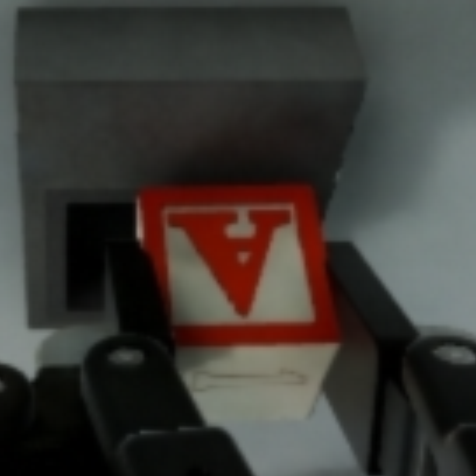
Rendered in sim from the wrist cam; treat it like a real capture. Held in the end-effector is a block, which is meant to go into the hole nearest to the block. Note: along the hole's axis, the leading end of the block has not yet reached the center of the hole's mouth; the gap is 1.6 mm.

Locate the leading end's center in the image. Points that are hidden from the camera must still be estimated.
(217, 231)

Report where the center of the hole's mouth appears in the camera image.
(157, 260)

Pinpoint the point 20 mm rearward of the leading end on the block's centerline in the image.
(230, 330)

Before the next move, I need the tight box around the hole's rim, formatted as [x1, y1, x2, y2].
[65, 202, 263, 311]

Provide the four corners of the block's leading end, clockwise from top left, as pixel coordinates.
(138, 186), (313, 181), (286, 271), (133, 274)

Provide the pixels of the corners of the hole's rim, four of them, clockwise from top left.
(66, 202), (263, 202), (237, 310), (65, 311)

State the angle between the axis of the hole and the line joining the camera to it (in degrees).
55°

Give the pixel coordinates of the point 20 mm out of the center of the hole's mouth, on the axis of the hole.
(165, 351)

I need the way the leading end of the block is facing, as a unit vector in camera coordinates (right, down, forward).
[0.00, -0.79, 0.62]

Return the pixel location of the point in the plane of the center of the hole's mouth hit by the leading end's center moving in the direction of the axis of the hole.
(216, 224)

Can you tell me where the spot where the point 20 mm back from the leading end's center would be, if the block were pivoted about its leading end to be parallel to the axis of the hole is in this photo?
(230, 325)

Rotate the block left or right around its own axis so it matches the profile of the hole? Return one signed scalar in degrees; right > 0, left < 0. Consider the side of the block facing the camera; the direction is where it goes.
+2

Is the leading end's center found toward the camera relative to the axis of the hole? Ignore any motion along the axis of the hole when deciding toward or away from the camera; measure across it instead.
yes

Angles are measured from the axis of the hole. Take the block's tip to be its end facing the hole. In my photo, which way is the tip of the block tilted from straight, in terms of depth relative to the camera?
Toward the camera

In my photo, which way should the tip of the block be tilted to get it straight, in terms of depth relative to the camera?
Away from the camera

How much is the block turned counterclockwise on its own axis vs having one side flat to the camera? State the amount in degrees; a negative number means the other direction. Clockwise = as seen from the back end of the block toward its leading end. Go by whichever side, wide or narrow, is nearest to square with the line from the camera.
-9
